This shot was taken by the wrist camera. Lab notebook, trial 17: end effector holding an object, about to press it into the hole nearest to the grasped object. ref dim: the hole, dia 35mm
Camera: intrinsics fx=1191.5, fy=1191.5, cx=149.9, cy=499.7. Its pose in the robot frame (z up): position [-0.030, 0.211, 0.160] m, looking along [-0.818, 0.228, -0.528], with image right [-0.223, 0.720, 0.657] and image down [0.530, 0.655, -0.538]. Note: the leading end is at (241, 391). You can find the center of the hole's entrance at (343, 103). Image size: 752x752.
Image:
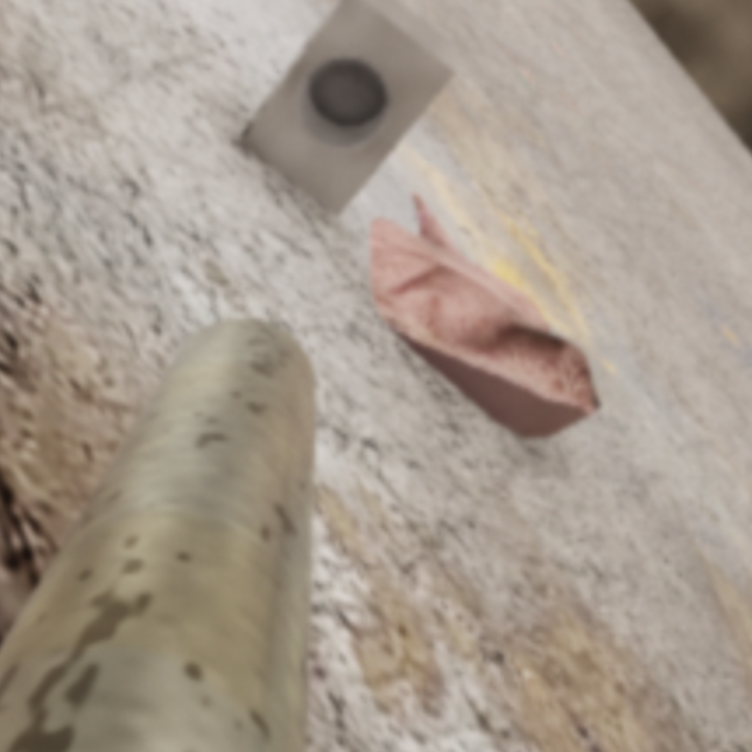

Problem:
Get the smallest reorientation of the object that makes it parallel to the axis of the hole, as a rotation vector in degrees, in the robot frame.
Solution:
[0, 14, 6]
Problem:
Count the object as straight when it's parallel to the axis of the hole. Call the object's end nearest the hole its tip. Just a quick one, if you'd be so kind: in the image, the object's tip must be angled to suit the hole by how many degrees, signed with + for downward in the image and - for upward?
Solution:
-15°
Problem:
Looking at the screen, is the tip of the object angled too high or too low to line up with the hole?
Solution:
Too low
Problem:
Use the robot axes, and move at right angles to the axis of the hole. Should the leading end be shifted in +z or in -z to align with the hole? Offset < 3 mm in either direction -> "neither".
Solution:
neither
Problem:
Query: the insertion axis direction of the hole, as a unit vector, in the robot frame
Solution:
[-1.00, 0.00, 0.00]
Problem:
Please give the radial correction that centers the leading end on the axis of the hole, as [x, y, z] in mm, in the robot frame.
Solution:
[0.0, 0.4, -0.5]
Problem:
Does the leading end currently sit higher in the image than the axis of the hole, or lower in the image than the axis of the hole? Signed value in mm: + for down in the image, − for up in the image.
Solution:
-0.6
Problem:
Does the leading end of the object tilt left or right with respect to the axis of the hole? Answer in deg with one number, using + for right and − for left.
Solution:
-5
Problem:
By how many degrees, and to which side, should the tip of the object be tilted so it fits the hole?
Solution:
5° to the right
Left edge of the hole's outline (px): (299, 100)
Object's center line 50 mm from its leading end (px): (223, 450)
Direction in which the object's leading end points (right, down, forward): [0.14, -0.31, 0.94]
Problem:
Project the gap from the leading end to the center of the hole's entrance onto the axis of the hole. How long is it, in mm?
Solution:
Can't tell exactly when looking along the axis: roughly 225 to 277 mm. A look from the side would help.
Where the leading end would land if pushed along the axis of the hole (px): (343, 101)
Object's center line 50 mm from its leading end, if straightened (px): (199, 508)
